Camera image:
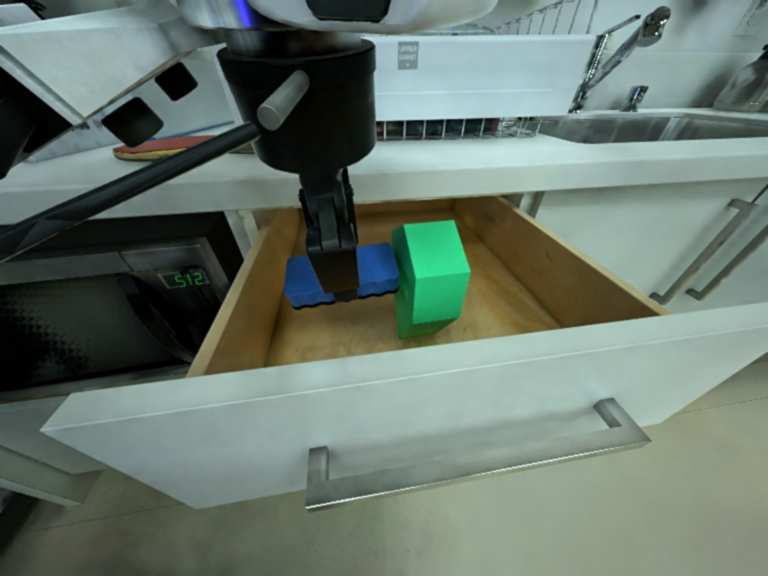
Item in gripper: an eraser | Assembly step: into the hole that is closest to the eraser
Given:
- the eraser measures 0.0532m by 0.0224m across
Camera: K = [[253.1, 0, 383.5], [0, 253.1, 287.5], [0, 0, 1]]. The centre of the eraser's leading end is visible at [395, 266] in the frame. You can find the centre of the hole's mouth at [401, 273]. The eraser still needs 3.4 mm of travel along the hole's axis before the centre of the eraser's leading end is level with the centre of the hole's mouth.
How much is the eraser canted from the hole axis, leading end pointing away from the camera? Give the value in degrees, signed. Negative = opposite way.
-3
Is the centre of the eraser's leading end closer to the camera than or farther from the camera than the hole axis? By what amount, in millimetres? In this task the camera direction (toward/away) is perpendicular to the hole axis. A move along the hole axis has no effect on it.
Unclear from this view: somewhere between 2.0 mm farther and 22.0 mm farther. I'd look again from closer, or from another side.
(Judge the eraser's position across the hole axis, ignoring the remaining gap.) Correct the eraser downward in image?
Yes
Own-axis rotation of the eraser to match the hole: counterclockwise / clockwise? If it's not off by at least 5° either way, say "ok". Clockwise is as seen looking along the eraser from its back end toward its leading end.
Counterclockwise
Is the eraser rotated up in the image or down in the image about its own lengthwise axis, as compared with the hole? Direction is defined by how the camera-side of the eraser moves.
Down
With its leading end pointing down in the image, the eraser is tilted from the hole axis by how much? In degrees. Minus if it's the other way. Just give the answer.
-3
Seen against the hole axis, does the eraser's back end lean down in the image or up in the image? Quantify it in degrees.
3° down
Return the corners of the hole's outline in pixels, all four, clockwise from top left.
[395, 249], [408, 280], [407, 300], [394, 268]
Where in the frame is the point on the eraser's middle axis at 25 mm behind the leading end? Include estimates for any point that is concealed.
[371, 270]
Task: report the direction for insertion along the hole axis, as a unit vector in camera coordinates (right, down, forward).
[0.98, -0.12, 0.14]
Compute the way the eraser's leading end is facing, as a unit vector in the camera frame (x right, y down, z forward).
[0.98, -0.17, 0.09]
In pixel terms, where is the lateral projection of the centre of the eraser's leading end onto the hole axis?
[397, 274]
